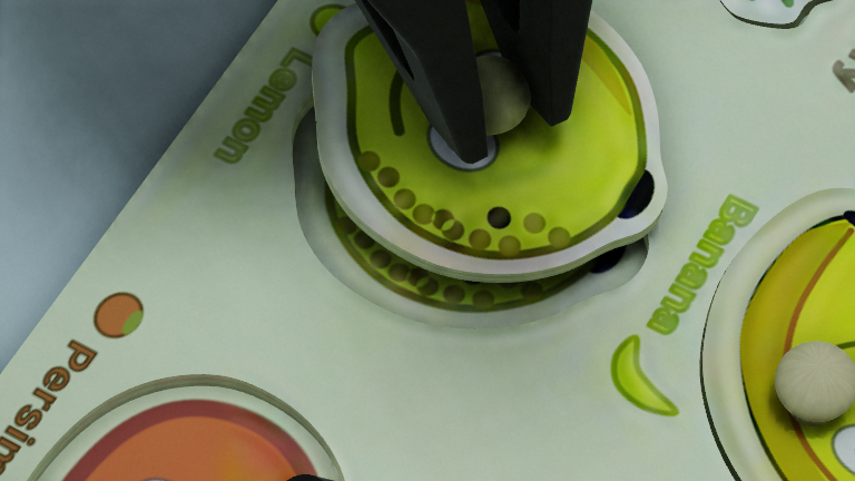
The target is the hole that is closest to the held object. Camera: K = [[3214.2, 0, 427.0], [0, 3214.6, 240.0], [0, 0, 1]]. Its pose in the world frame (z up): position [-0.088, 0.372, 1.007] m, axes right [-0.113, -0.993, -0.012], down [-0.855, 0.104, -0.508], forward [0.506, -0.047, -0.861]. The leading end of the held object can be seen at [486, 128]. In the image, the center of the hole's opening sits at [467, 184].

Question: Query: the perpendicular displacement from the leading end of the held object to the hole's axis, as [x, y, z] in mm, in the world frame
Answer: [-4.8, 3.5, 0.0]

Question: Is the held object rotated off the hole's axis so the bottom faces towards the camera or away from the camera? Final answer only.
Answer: Away

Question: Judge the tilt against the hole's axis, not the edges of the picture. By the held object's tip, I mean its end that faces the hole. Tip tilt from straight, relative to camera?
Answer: 10° away from the camera.

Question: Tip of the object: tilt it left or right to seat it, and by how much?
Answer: Right by 3°

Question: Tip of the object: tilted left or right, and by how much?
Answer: Left by 3°

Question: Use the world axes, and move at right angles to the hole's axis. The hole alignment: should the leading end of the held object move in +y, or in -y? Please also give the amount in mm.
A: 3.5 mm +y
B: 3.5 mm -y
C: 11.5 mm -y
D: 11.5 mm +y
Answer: A

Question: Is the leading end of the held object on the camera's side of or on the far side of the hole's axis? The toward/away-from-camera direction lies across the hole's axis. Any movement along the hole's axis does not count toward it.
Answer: Far side

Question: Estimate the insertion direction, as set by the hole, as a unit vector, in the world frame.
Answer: [0.00, 0.00, -1.00]

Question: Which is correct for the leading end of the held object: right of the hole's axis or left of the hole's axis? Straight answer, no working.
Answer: Right

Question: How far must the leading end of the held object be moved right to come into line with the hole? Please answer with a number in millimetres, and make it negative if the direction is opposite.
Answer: -2.9
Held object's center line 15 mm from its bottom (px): [492, 88]
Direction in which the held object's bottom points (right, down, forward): [-0.04, 0.35, 0.94]
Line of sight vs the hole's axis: 32°
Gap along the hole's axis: 7.8 mm
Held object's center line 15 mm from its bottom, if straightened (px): [486, 73]
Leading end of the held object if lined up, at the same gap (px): [467, 157]
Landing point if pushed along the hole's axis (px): [486, 155]
